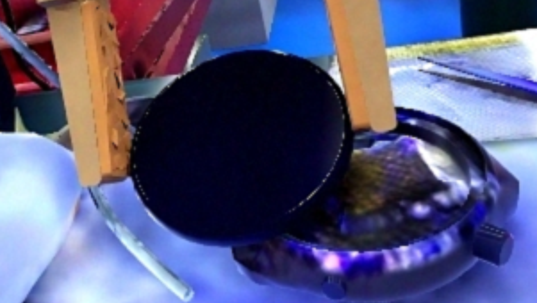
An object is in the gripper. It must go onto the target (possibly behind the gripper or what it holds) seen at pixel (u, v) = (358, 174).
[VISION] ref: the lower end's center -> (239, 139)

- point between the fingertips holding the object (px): (237, 154)
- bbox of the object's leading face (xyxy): [133, 57, 354, 247]
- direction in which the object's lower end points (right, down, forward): [0.26, 0.69, 0.68]
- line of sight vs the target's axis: 54°
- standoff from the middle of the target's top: 9.6 mm
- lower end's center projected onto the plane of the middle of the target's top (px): (249, 179)
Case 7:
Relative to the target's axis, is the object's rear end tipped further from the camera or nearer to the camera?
nearer
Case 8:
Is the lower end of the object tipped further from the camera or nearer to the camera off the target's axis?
further
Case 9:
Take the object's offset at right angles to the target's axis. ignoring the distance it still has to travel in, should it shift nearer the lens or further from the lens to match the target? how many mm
nearer the lens, 4.8 mm
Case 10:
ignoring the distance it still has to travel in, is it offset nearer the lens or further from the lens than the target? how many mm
further from the lens, 4.8 mm
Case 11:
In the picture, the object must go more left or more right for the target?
More right
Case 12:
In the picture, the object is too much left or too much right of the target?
Too much left
